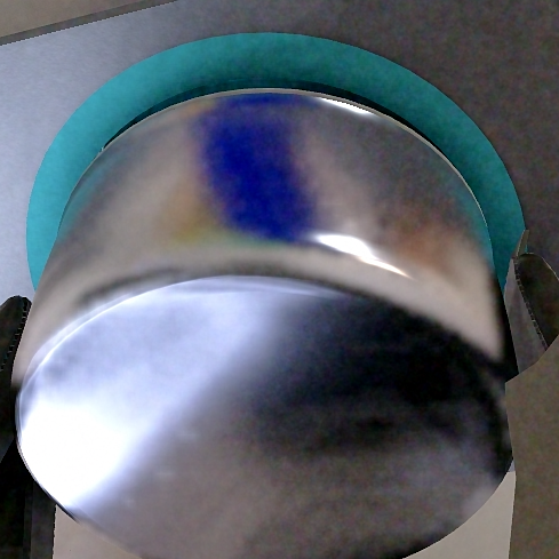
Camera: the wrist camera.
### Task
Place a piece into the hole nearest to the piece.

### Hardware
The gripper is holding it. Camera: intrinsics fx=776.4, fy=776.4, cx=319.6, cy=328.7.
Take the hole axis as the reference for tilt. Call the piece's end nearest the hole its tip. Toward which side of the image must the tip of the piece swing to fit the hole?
Right
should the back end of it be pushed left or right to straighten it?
left
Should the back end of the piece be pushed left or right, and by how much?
Left, 3°
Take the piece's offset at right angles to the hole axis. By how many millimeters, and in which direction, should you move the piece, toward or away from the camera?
4 mm away from the camera
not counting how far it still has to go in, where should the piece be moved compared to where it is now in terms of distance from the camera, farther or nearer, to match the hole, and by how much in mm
farther, 4 mm
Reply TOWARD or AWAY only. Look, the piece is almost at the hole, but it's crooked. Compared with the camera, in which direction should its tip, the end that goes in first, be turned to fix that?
AWAY
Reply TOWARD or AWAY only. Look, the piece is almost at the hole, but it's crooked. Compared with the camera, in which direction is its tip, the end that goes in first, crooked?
TOWARD
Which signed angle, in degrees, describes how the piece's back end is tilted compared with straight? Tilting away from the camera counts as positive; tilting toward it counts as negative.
+5°
